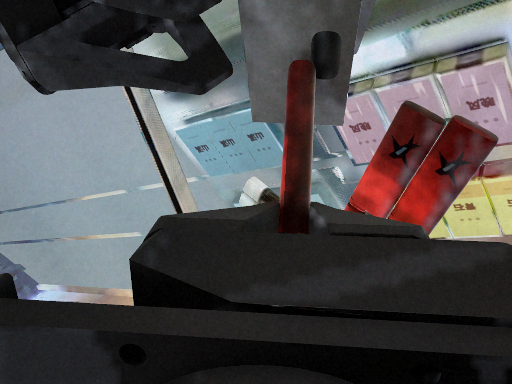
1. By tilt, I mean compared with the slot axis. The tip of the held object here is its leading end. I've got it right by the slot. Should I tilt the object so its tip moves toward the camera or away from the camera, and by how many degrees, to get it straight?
Tip away from the camera, 9°
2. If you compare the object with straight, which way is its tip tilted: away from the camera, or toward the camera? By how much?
Toward the camera, 9 degrees
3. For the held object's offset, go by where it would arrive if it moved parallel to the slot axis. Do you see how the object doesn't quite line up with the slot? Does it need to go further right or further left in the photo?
It needs to go further right.
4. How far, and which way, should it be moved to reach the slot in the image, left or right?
8.3 mm right
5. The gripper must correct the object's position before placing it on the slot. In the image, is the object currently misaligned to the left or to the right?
To the left
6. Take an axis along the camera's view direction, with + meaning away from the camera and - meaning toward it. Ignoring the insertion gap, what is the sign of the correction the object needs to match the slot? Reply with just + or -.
-
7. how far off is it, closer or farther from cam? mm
farther, 6.0 mm
